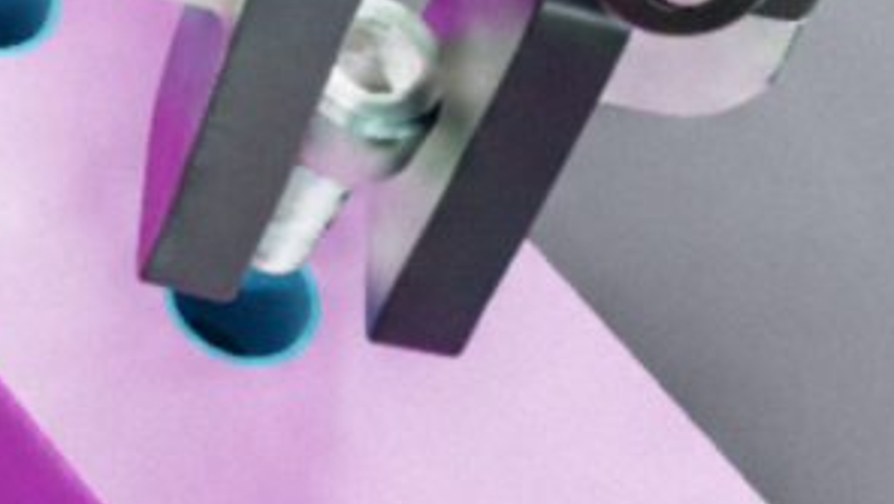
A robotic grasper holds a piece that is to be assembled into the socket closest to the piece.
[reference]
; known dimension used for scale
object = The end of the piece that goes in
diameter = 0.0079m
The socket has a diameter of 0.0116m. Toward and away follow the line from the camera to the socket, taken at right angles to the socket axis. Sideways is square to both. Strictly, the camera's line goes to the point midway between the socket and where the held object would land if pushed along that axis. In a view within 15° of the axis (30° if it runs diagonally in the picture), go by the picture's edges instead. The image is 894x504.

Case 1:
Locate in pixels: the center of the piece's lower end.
(267, 229)

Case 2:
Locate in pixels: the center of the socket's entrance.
(241, 293)

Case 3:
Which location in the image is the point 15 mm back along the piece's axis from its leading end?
(333, 122)

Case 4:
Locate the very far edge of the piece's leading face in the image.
(287, 195)

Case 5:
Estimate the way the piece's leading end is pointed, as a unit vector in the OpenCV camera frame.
[-0.31, 0.55, 0.78]

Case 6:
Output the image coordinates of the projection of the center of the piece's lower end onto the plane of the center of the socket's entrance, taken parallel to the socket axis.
(246, 265)

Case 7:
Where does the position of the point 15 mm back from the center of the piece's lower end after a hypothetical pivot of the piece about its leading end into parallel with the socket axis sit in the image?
(330, 122)

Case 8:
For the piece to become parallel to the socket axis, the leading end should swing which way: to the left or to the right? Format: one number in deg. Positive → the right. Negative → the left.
1

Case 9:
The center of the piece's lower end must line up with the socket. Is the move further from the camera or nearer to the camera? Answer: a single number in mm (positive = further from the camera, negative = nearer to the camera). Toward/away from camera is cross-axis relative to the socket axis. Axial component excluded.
-2.6

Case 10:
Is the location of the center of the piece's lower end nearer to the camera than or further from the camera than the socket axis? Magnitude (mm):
2.6 mm further
